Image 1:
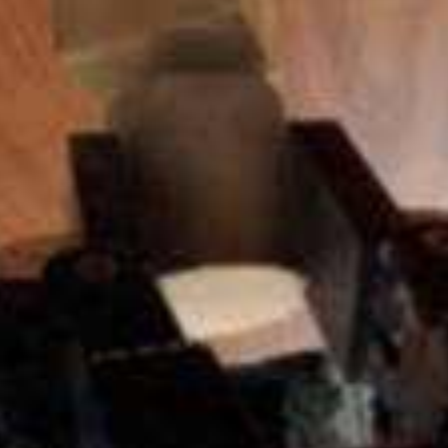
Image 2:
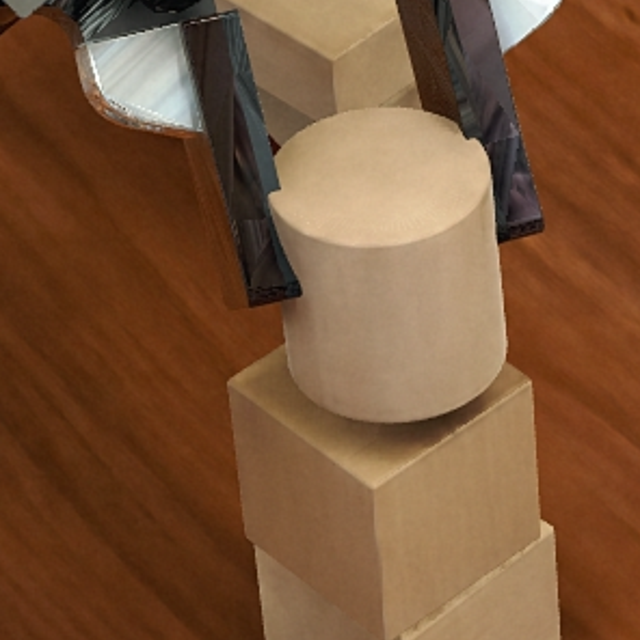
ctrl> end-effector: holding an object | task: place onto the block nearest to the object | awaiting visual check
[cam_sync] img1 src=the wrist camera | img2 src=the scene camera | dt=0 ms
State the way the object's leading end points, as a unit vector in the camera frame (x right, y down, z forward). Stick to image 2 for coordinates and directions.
[0.07, 0.77, 0.64]

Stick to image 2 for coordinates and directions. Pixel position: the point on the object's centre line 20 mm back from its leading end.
[385, 234]

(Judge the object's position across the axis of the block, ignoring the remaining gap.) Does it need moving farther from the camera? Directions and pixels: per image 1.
No.

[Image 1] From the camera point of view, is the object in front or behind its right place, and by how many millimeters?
Behind, 2.5 mm

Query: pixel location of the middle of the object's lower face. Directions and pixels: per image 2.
[397, 353]

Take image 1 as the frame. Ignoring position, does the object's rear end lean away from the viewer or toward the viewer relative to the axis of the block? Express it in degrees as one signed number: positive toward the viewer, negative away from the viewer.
3

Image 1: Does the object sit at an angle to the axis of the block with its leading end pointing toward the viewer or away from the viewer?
away

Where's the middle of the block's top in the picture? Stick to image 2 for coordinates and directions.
[379, 378]

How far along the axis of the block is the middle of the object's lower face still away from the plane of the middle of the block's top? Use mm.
5.6 mm

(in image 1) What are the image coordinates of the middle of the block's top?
[175, 78]

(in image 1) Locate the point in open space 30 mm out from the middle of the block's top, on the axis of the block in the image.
[196, 265]

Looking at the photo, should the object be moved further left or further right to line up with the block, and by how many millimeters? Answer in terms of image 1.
Further left, 1.8 mm

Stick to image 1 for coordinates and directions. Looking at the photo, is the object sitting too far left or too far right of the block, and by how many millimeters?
Too far right, 1.8 mm

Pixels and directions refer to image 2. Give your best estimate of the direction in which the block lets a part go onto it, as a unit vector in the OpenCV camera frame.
[0.05, 0.74, 0.67]

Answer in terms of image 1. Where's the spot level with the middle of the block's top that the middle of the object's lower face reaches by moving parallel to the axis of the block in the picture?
[188, 84]

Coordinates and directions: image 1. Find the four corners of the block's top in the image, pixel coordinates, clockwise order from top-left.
[51, 59], [241, 9], [288, 95], [119, 135]

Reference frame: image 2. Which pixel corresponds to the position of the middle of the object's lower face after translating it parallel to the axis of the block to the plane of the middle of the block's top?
[400, 384]

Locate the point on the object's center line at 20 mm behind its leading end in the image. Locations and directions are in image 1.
[206, 238]

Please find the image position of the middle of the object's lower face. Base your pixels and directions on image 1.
[192, 117]

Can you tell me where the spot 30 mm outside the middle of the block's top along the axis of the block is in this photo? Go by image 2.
[364, 206]

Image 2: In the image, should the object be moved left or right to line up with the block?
Left

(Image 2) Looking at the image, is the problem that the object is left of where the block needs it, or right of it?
It's right of it.

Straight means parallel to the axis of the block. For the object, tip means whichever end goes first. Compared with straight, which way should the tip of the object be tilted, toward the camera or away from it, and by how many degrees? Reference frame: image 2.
Away from the camera, 3°

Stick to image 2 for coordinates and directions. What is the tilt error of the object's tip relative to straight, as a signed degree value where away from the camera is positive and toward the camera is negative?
-3°
